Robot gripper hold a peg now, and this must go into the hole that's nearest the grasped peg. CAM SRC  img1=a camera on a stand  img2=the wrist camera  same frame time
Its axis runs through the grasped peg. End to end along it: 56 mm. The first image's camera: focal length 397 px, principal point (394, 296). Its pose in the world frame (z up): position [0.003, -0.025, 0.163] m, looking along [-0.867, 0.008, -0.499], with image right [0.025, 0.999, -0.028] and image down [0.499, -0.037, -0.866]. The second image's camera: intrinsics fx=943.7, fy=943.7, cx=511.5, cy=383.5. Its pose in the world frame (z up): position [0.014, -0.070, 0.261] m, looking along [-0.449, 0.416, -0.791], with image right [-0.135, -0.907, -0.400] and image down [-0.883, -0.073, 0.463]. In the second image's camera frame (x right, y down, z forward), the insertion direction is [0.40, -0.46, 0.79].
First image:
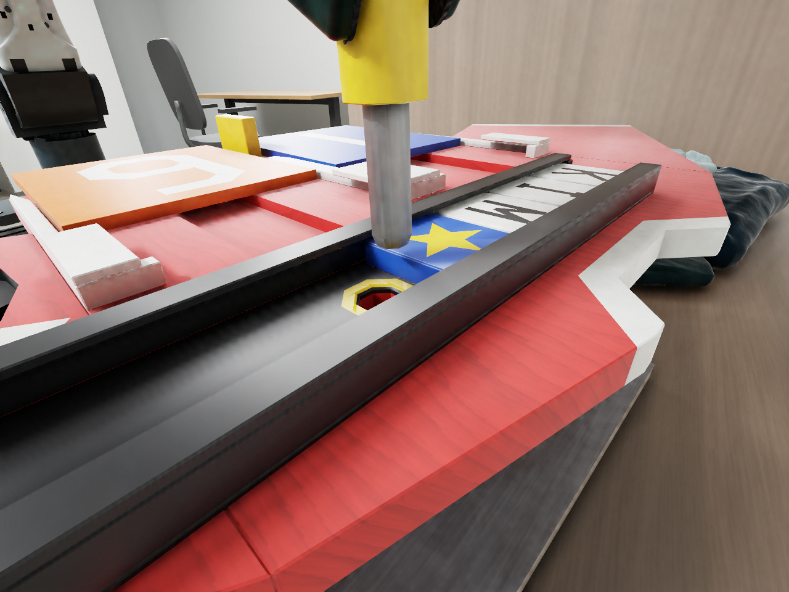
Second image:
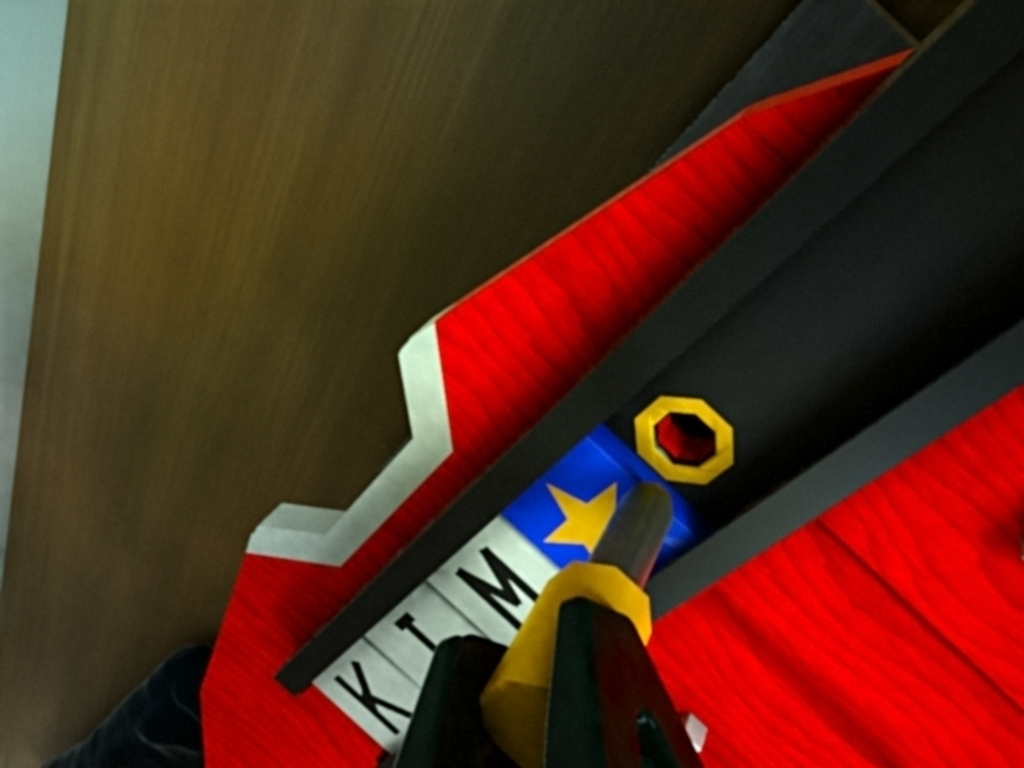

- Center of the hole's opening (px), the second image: (683, 441)
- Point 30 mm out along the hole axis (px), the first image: (374, 164)
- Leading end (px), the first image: (392, 243)

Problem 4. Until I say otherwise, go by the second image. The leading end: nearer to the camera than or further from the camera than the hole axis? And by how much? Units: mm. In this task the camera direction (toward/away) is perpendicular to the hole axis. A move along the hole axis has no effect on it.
Further, 6.5 mm

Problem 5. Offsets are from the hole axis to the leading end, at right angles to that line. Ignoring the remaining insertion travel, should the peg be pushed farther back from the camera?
No.
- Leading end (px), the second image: (652, 498)
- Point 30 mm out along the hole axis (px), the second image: (635, 537)
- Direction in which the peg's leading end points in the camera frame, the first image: [0.04, 0.85, 0.52]
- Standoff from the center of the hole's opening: 11.0 mm

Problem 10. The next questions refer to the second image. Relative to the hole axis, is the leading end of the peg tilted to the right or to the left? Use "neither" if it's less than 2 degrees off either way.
neither
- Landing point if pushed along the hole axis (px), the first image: (393, 284)

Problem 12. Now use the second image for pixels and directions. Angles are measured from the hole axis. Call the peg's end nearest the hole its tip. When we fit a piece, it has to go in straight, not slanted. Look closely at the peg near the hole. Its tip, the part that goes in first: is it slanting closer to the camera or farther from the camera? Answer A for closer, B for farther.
B
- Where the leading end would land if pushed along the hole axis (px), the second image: (668, 465)
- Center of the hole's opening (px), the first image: (381, 296)
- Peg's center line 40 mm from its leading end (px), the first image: (382, 38)
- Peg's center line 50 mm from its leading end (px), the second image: (553, 698)

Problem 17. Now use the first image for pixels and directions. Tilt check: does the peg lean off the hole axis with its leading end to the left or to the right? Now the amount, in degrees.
Right, 1 degree
